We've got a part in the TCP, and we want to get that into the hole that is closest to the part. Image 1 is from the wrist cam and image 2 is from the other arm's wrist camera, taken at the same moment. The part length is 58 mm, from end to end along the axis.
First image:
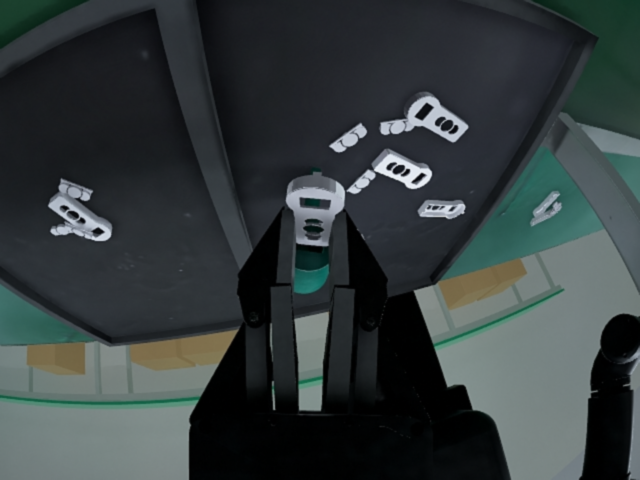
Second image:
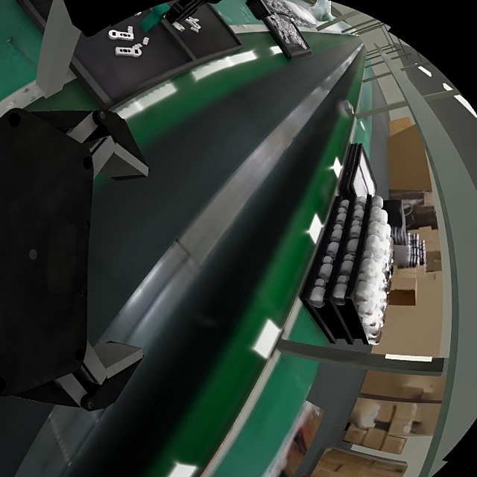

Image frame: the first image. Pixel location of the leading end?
(313, 238)
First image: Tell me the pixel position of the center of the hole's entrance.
(307, 244)
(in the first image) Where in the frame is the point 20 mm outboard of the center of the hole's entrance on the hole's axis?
(311, 224)
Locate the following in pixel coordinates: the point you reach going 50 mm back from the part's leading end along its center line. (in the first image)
(315, 190)
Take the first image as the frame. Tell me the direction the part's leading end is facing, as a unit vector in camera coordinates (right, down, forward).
[-0.04, 0.39, 0.92]
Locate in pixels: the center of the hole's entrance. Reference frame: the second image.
(165, 15)
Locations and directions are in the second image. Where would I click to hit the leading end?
(165, 16)
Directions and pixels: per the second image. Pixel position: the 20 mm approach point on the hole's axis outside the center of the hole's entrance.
(170, 20)
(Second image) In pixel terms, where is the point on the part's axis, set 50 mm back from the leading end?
(180, 28)
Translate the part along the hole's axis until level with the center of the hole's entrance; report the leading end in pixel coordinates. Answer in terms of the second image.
(164, 15)
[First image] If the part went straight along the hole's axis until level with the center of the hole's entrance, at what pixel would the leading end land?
(312, 242)
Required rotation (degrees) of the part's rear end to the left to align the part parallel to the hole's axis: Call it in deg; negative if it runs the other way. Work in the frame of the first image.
-3.6
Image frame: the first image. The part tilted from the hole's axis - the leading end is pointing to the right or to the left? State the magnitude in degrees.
Right, 3.6 deg
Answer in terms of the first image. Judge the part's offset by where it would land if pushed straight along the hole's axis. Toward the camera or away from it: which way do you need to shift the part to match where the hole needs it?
Toward
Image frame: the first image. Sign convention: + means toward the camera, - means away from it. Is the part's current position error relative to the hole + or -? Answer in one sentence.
The error is -.
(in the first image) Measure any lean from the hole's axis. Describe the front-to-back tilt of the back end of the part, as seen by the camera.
Leaning toward the camera
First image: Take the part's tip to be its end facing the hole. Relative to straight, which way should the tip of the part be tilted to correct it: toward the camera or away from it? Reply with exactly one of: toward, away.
toward
